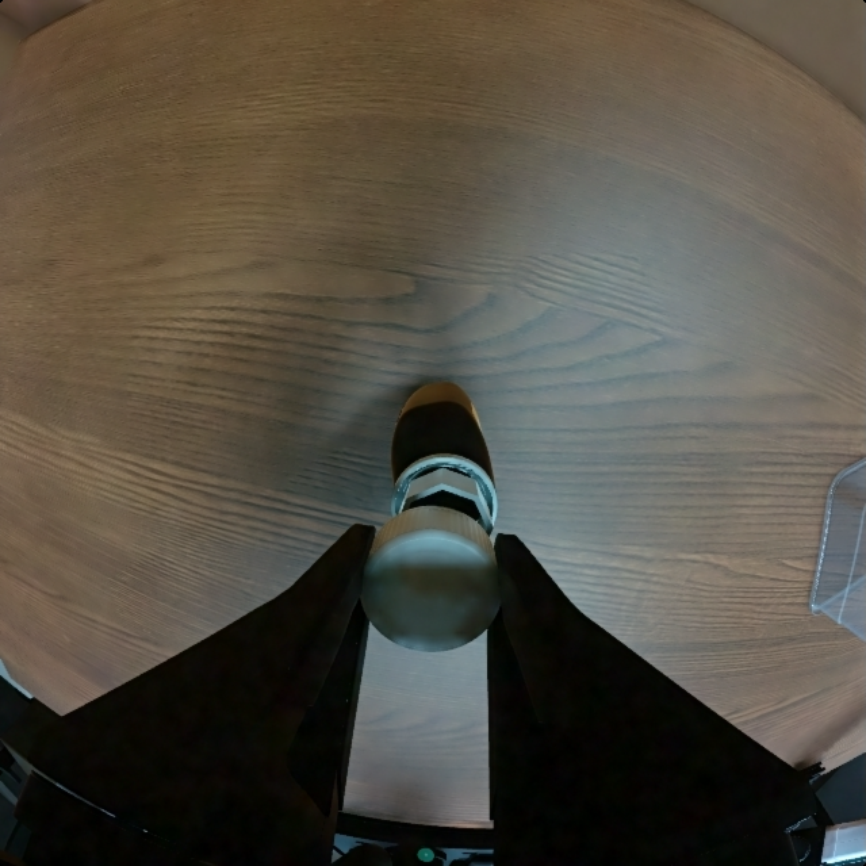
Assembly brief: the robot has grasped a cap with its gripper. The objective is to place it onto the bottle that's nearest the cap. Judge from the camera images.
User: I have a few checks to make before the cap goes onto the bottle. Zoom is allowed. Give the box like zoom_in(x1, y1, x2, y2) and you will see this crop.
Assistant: zoom_in(320, 420, 540, 640)
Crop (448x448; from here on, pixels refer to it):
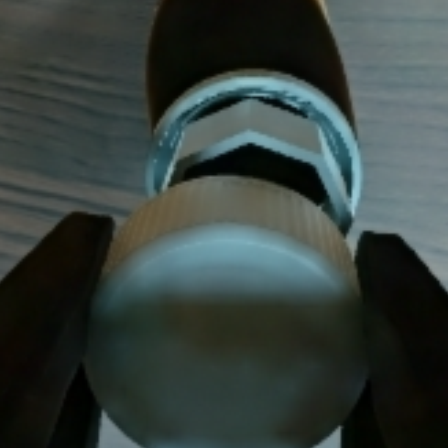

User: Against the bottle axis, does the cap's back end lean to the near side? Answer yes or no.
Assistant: yes

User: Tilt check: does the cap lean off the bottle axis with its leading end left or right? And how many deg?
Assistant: 0.4° left

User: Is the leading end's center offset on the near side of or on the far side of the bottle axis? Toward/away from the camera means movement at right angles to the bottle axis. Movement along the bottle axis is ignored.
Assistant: far side

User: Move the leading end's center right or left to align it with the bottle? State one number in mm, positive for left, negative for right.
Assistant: -2
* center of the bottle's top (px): (252, 224)
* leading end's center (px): (229, 296)
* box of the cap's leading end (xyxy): [100, 174, 358, 405]
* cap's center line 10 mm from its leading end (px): (227, 336)
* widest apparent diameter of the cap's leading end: 258 px
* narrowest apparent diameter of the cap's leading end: 230 px
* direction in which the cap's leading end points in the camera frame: [0.02, -0.11, 0.99]
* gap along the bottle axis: 9 mm
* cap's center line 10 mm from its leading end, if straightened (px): (226, 345)
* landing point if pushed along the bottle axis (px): (231, 261)
